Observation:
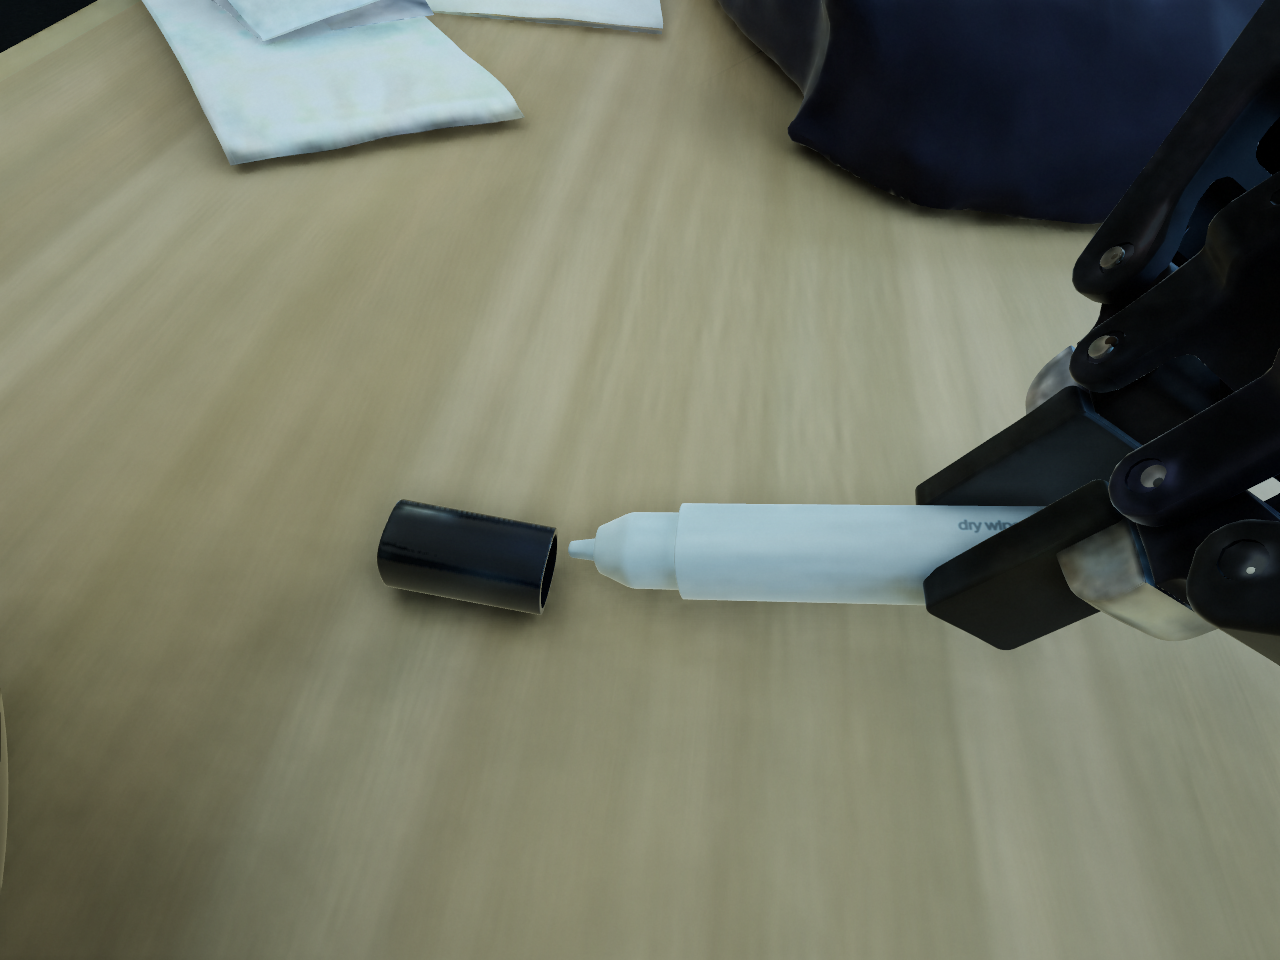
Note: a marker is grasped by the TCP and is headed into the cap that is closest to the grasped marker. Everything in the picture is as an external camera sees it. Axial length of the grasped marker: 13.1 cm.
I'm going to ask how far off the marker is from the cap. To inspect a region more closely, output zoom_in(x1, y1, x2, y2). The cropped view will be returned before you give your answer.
zoom_in(480, 410, 740, 670)
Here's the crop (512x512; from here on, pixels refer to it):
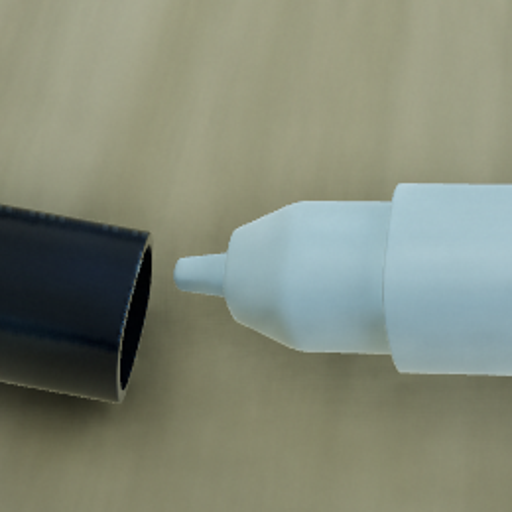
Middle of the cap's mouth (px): (136, 317)
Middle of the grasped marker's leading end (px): (174, 274)
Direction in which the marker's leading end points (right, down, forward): [-0.97, 0.00, 0.23]
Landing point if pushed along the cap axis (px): (142, 268)

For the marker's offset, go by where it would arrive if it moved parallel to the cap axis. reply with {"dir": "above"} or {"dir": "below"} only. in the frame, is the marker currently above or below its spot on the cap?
{"dir": "above"}

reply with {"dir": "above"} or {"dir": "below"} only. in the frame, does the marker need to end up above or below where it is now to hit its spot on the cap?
{"dir": "below"}

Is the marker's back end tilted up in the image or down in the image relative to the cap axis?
Up

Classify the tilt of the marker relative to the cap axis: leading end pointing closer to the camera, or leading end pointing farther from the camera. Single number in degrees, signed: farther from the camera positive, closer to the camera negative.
13

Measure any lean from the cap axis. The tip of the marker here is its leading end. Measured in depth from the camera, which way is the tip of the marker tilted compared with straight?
Away from the camera

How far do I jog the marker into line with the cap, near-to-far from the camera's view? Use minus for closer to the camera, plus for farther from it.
+2.9 mm

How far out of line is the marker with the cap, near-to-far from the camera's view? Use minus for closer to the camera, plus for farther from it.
-2.9 mm
